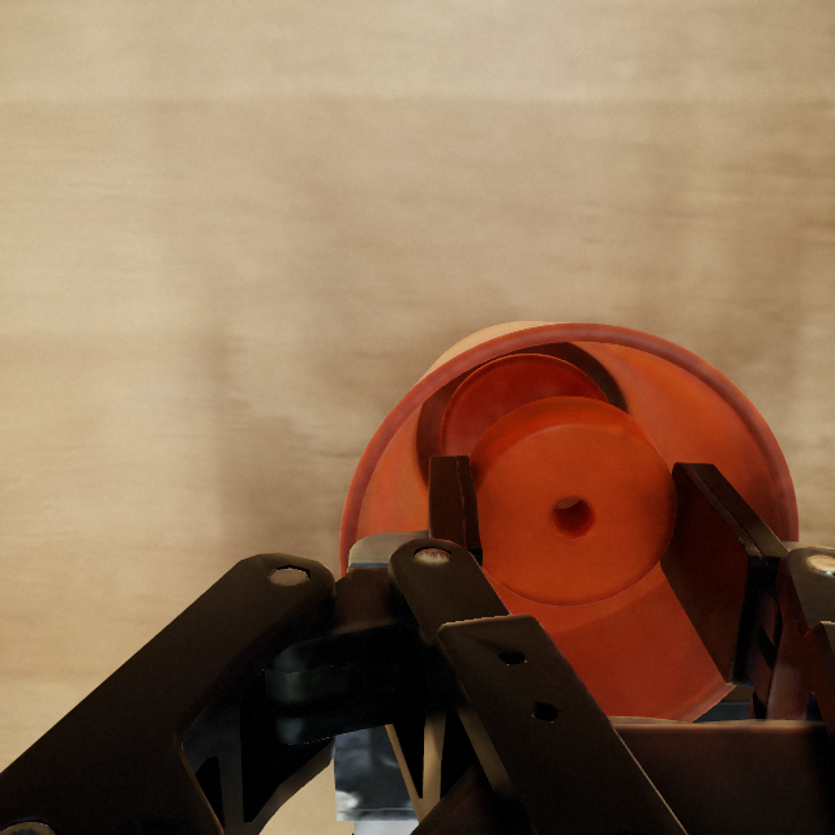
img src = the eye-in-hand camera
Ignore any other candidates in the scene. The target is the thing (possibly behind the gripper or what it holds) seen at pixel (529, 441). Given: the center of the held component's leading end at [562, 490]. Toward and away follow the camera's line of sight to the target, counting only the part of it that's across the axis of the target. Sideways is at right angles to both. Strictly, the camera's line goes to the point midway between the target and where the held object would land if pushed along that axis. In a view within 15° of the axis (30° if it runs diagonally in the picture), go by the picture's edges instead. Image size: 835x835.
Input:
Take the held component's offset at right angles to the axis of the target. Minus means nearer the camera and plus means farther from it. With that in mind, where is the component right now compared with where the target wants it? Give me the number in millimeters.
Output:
+3.3 mm
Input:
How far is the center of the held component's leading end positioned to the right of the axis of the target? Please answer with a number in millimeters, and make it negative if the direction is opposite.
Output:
+2.8
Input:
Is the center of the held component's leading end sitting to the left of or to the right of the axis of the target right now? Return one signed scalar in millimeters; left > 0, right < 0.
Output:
-2.8
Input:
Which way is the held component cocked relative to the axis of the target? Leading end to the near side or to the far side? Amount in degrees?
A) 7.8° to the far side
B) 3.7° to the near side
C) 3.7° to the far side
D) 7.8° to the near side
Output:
D
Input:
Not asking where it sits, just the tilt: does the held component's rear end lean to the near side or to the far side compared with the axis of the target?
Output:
far side
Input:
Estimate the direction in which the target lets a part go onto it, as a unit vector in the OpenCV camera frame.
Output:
[0.03, -0.24, 0.97]
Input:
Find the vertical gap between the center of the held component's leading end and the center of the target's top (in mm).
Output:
26.7 mm
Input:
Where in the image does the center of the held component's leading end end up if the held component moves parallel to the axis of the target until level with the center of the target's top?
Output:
[547, 451]
